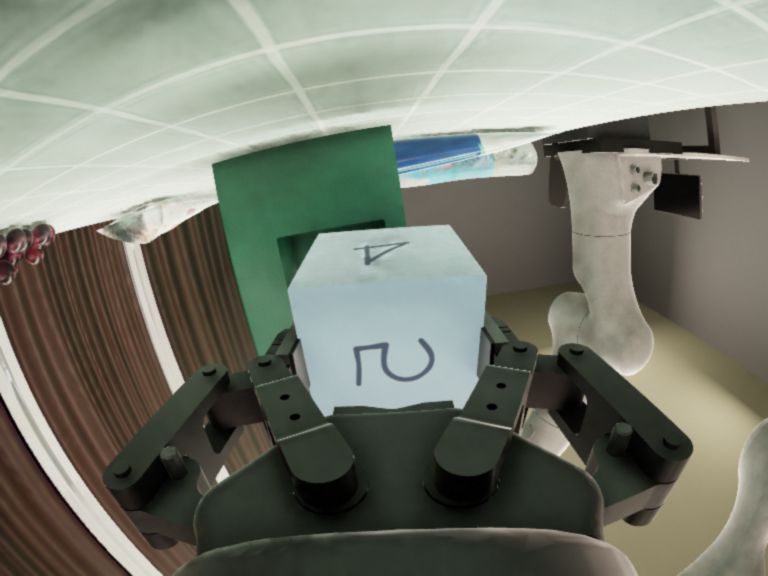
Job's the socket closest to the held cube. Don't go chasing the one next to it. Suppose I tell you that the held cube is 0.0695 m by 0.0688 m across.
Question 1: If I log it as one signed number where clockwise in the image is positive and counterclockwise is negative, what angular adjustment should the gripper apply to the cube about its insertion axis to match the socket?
-5°
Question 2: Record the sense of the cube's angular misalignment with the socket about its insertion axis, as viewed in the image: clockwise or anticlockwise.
clockwise
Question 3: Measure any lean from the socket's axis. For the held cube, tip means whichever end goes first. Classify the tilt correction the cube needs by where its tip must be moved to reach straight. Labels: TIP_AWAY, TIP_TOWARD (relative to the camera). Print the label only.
TIP_AWAY
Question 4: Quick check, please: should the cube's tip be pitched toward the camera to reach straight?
No
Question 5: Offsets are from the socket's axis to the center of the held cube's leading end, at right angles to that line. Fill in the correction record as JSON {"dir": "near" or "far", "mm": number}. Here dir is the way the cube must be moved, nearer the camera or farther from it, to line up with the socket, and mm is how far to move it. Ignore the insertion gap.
{"dir": "far", "mm": 10.6}
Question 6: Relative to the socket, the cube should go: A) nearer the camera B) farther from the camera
B
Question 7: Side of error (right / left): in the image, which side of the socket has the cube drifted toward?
Right
